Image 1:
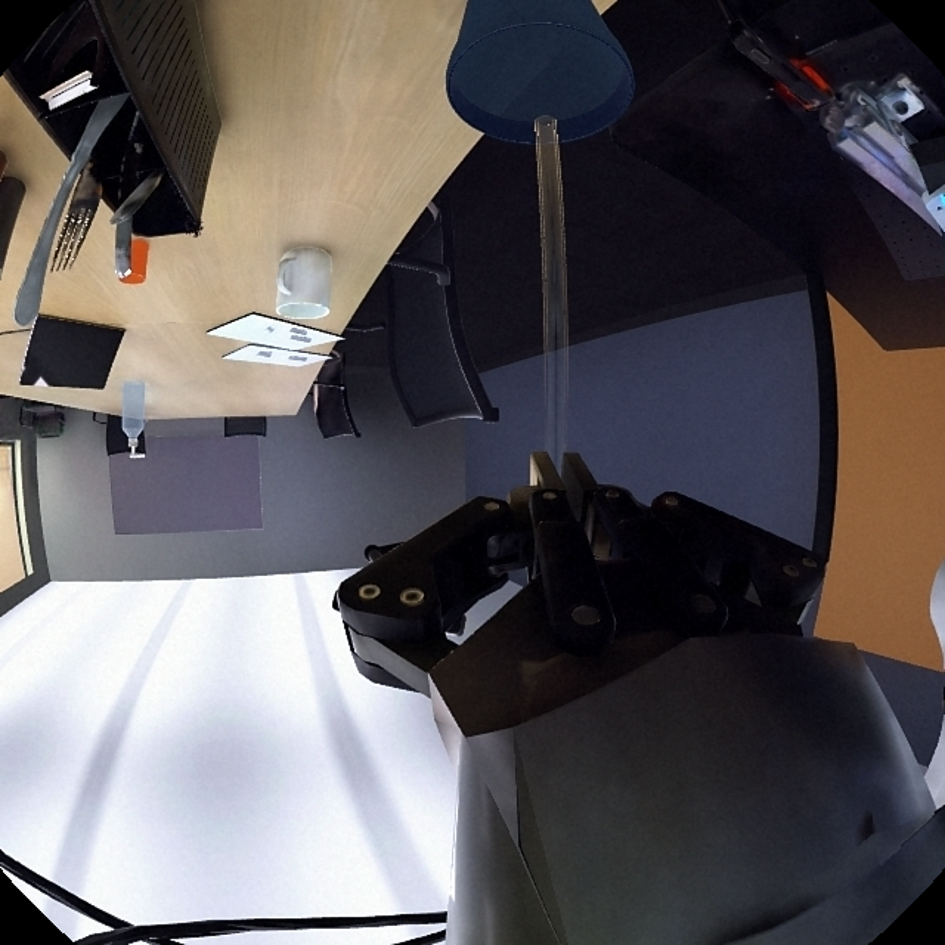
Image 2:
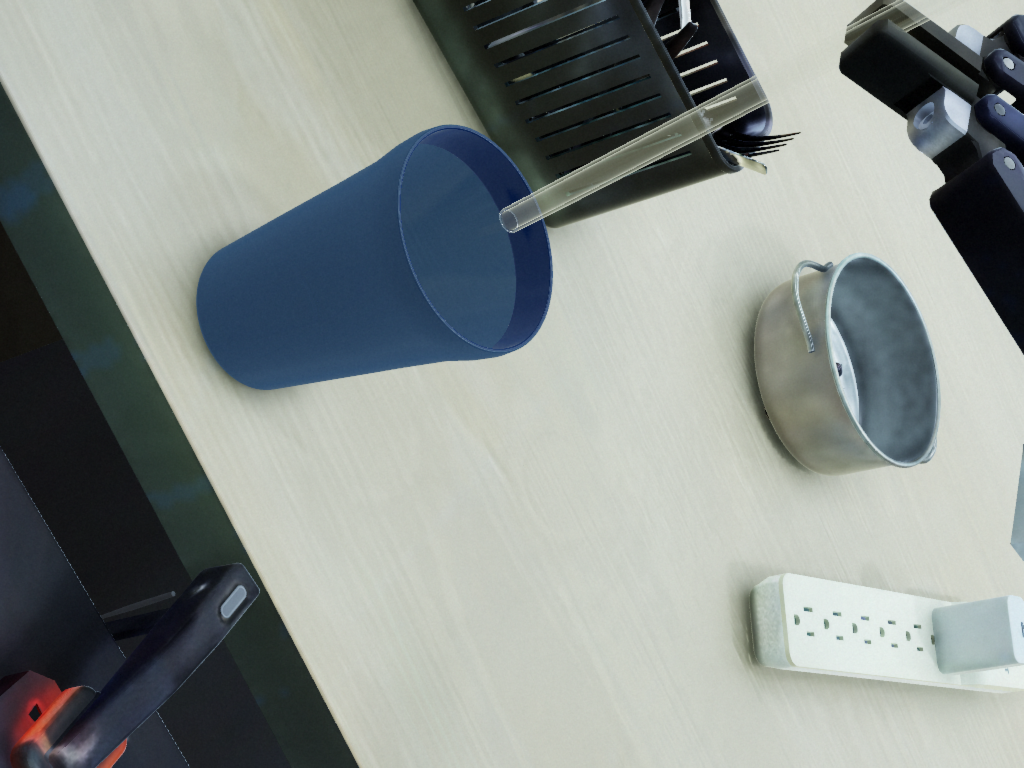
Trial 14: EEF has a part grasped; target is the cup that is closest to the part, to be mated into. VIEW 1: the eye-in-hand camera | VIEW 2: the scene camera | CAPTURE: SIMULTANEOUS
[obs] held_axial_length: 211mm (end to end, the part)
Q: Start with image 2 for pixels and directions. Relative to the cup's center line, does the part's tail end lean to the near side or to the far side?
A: near side
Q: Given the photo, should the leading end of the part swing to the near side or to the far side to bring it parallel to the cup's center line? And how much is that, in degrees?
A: 5° to the near side
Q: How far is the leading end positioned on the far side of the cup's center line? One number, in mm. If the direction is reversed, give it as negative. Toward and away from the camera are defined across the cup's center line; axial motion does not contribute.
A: -2.9
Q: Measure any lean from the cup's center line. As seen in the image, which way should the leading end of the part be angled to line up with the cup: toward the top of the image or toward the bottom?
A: top
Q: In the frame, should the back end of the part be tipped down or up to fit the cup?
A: down
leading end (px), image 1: [545, 120]
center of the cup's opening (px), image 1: [541, 91]
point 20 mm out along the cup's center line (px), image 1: [544, 119]
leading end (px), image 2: [508, 220]
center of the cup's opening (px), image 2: [479, 238]
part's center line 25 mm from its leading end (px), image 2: [557, 195]
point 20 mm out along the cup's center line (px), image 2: [521, 223]
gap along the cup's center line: 17.0 mm
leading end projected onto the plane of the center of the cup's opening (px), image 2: [472, 233]
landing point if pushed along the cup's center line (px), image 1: [542, 96]
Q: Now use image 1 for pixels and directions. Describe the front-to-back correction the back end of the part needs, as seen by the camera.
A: Leaning toward the camera
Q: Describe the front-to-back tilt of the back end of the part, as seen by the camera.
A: Leaning away from the camera
